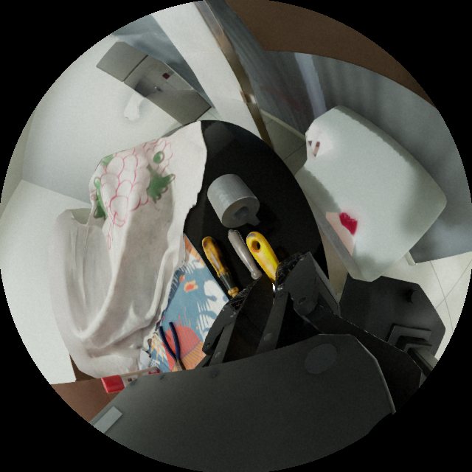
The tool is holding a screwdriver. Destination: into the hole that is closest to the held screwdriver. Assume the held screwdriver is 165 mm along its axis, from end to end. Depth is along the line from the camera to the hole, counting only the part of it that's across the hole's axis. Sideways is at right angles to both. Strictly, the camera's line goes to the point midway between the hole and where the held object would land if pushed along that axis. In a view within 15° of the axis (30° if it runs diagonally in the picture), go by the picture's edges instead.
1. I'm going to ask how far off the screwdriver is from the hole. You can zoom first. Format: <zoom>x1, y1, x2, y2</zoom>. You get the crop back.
<zoom>200, 200, 300, 300</zoom>
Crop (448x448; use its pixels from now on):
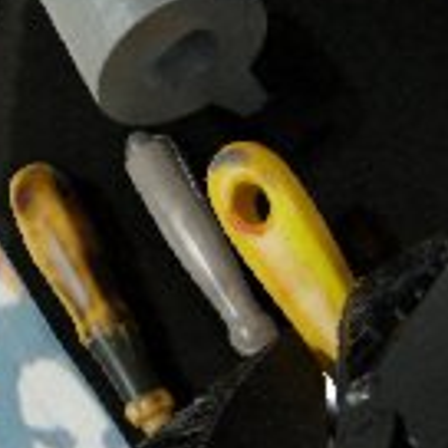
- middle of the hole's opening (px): (184, 61)
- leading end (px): (224, 148)
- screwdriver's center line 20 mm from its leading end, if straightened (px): (269, 218)
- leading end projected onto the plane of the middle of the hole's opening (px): (174, 69)
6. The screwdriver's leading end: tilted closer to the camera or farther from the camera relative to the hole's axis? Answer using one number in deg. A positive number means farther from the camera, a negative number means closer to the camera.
-4
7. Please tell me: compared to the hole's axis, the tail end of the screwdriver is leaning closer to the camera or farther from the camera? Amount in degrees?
4° farther
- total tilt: 4°
